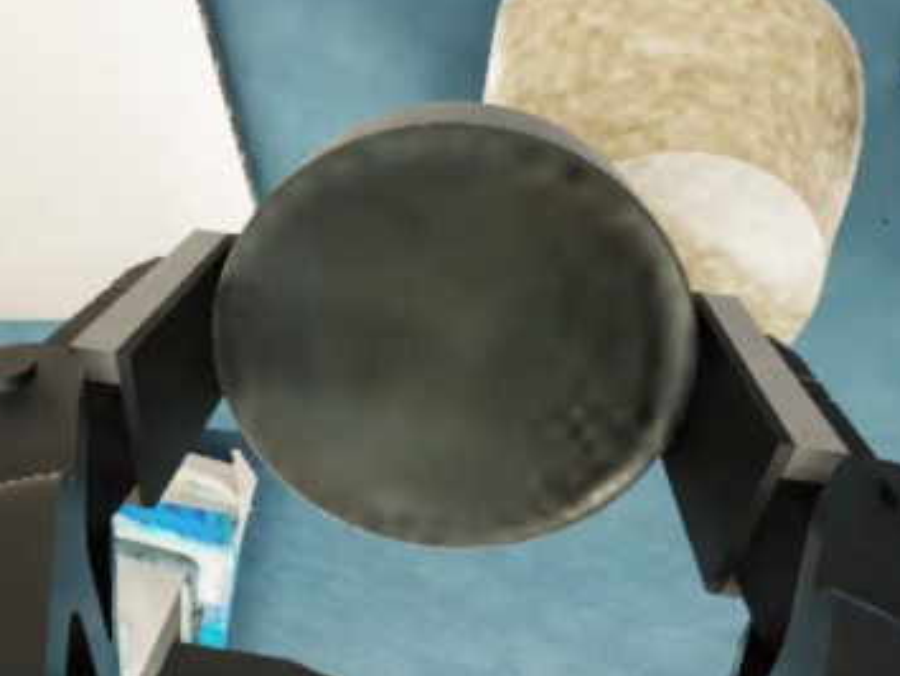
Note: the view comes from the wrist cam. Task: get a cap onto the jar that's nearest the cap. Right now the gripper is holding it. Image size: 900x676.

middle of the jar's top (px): (652,297)
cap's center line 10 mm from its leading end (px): (448,345)
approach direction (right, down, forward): [0.14, -0.61, 0.78]
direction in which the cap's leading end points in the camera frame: [0.11, -0.47, 0.88]
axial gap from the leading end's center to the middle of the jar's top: 16.5 mm
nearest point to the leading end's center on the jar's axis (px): (668,356)
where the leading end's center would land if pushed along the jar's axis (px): (459,262)
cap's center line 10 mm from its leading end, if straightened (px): (445,355)

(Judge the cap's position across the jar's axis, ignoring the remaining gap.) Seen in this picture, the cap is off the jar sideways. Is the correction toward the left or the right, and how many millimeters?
Toward the right, 33.2 mm

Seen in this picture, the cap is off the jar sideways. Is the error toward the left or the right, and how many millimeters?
Toward the left, 33.2 mm

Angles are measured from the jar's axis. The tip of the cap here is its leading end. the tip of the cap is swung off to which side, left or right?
left

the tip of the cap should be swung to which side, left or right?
right

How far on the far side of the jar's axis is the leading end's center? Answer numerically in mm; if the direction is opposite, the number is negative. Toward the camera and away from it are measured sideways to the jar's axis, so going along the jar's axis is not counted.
-11.2

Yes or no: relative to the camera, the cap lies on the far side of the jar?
No

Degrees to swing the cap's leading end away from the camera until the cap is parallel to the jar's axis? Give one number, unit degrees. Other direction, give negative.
-9.5

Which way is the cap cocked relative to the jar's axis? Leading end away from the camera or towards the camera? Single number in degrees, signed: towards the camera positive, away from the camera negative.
-9.5
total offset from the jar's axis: 35.0 mm
